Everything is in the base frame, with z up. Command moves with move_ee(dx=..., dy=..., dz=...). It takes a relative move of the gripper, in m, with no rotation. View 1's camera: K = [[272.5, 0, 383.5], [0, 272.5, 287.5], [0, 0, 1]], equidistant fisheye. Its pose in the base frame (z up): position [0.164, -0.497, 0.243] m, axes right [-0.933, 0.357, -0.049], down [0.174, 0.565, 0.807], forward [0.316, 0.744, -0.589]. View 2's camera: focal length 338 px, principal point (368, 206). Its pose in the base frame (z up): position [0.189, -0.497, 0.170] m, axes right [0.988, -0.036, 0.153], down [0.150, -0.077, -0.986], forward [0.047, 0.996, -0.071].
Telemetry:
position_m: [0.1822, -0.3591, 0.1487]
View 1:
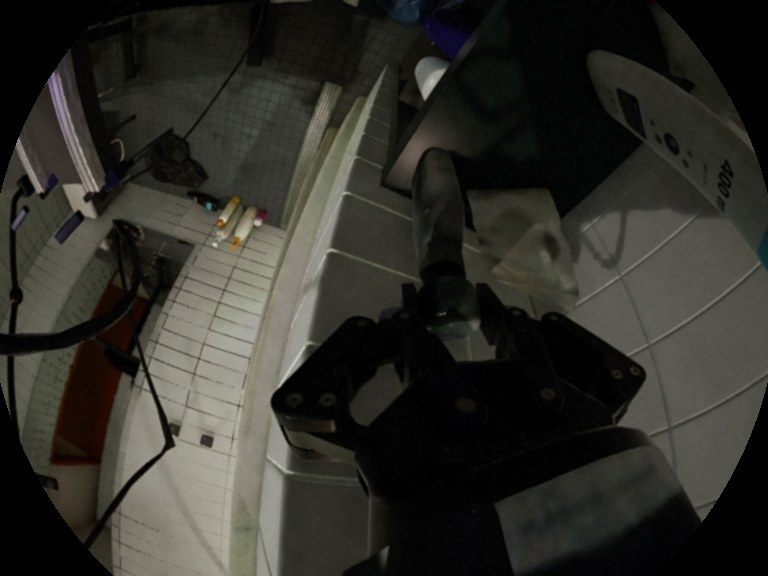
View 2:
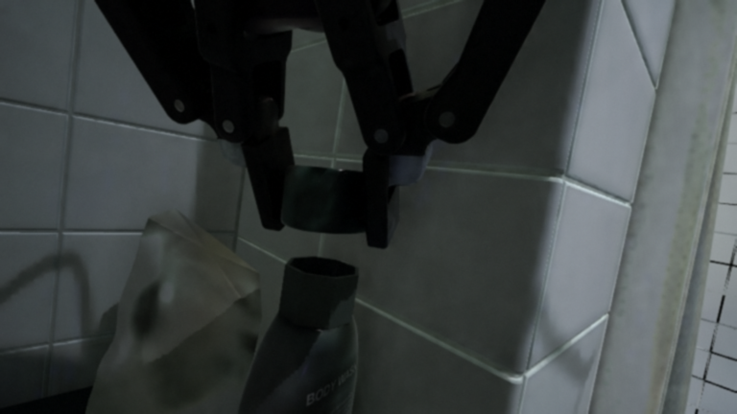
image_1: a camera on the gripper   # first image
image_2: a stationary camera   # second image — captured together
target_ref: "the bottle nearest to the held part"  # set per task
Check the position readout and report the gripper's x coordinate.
0.1822 m
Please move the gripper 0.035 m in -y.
move_ee(dx=0.0000, dy=-0.0350, dz=0.0000)
